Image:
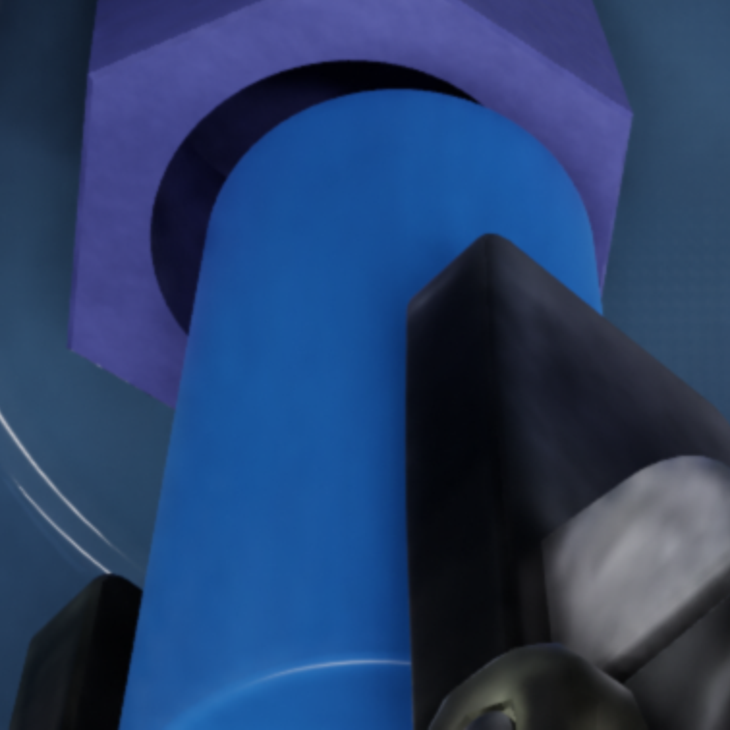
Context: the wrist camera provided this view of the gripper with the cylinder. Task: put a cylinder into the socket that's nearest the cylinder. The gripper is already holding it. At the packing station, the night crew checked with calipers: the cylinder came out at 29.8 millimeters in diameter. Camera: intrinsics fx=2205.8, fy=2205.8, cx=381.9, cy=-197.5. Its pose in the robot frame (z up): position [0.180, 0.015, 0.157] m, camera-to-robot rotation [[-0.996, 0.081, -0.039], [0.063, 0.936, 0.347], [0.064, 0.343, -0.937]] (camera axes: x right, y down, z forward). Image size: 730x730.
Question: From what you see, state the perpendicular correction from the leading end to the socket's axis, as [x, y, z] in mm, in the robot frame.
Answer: [3.9, -0.7, 0.0]

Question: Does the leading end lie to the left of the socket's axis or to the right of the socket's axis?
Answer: right

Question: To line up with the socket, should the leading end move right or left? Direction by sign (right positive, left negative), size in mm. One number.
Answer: -3.8

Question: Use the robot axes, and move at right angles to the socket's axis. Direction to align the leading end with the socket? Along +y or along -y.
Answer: -y

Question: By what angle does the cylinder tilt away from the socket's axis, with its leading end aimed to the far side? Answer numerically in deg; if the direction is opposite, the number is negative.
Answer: 0

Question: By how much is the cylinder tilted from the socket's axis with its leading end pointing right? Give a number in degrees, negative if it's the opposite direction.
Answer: 5

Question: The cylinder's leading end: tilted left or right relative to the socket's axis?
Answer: right

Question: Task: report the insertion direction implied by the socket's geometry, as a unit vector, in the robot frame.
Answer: [0.00, 0.00, -1.00]

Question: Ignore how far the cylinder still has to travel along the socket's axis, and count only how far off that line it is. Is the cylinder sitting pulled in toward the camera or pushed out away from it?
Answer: Pushed out away from the camera, 0.8 mm.

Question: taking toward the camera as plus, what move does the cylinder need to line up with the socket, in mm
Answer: +0.8 mm

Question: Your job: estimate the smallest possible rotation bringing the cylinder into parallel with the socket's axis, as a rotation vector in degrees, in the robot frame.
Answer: [0, -5, 0]

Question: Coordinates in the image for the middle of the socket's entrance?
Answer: [346, 236]

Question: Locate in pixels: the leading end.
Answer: [399, 258]

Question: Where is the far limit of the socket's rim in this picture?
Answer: [366, 400]

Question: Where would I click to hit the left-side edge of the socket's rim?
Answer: [151, 259]

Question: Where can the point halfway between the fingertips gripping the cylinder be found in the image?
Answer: [373, 525]

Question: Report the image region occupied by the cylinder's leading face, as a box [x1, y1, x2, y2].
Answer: [206, 85, 593, 420]

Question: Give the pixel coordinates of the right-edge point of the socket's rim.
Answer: [540, 213]

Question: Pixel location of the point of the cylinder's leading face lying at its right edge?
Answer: [593, 244]

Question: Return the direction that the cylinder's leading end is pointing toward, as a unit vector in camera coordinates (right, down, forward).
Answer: [0.02, -0.35, 0.94]

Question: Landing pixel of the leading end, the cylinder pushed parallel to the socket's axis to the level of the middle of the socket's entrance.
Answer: [396, 239]
